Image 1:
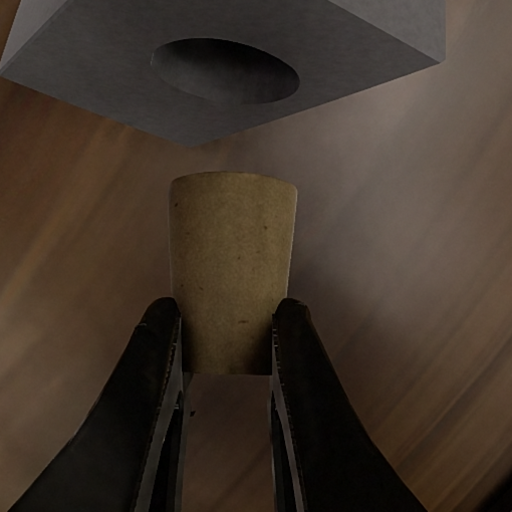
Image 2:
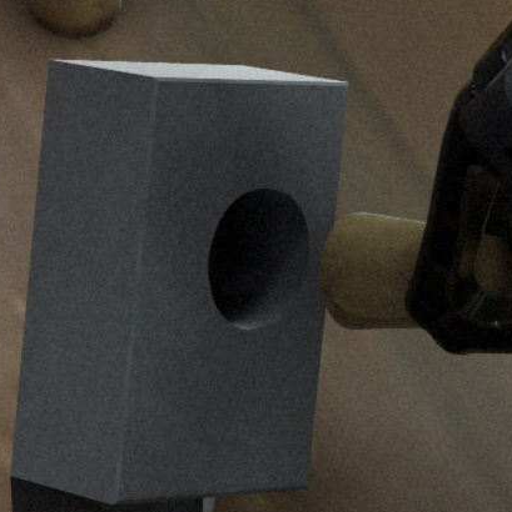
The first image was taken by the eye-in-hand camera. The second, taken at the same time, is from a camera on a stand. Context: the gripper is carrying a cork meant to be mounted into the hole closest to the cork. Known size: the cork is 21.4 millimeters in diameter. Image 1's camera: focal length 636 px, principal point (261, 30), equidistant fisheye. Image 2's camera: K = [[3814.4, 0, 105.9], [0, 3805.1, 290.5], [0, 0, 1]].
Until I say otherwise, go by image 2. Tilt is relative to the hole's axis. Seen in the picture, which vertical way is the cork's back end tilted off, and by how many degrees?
Up, 6°
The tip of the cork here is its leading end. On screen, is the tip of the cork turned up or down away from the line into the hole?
down
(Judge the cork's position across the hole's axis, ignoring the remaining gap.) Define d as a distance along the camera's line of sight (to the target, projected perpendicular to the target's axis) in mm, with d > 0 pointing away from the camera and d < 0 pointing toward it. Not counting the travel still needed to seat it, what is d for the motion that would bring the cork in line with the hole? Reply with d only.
-5
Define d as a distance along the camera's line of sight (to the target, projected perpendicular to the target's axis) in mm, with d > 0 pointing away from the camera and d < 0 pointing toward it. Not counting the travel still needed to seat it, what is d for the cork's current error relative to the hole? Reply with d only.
5
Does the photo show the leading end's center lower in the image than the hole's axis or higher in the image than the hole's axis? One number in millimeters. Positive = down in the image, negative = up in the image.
-1
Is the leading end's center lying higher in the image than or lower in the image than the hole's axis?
higher
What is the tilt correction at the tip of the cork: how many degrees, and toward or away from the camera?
4° away from the camera
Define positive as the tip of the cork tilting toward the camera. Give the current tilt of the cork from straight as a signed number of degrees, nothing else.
4
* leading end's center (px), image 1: (232, 189)
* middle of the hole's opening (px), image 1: (224, 74)
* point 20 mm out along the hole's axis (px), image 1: (205, 185)
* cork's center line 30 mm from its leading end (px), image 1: (226, 371)
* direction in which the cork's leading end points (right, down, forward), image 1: [0.02, -0.87, 0.50]
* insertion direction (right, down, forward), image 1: [0.13, -0.87, 0.47]
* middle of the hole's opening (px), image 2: (259, 258)
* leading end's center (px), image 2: (355, 270)
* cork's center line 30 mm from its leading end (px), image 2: (491, 280)
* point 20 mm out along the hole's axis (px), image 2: (338, 274)
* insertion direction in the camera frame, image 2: [-0.68, -0.16, 0.71]
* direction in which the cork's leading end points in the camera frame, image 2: [-0.74, -0.06, 0.67]
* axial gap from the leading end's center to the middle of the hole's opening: 19 mm
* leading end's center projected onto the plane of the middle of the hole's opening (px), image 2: (278, 254)
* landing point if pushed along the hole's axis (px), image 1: (248, 83)
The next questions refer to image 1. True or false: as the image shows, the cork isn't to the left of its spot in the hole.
True
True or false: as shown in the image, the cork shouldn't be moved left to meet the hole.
False
